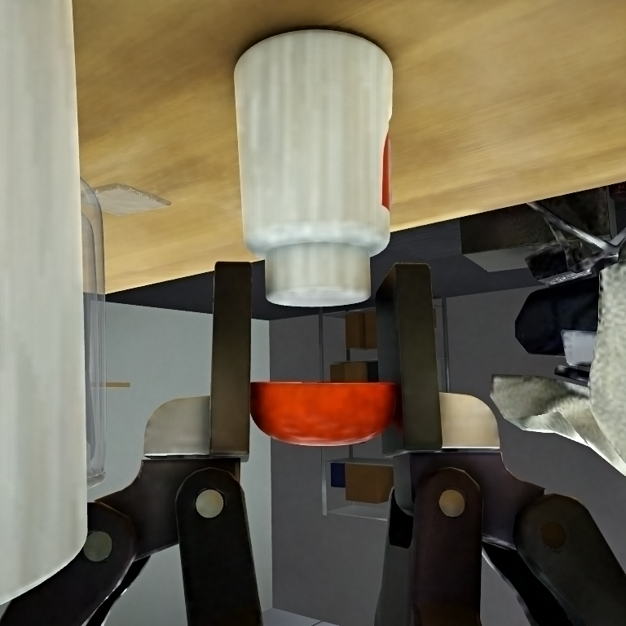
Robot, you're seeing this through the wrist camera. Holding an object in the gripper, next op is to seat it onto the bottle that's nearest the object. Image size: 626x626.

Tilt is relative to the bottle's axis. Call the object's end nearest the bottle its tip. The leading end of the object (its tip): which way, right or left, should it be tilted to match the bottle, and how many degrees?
Left, 2°
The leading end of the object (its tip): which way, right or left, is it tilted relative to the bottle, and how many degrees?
Right, 2°
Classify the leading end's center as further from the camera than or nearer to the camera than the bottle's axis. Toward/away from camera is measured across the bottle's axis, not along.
Nearer
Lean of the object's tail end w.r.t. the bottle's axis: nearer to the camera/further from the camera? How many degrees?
Further, 2°
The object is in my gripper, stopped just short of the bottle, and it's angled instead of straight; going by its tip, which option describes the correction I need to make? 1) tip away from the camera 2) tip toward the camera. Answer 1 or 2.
1
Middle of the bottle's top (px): (318, 299)
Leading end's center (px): (322, 382)
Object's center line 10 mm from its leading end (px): (322, 432)
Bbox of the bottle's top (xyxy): [266, 291, 371, 307]
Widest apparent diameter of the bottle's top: 105 px
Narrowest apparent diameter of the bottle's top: 16 px
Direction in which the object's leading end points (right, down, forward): [0.00, -0.99, 0.10]
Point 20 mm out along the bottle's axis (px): (320, 396)
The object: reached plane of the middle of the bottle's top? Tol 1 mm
No
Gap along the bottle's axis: 17 mm
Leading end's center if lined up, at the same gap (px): (320, 382)
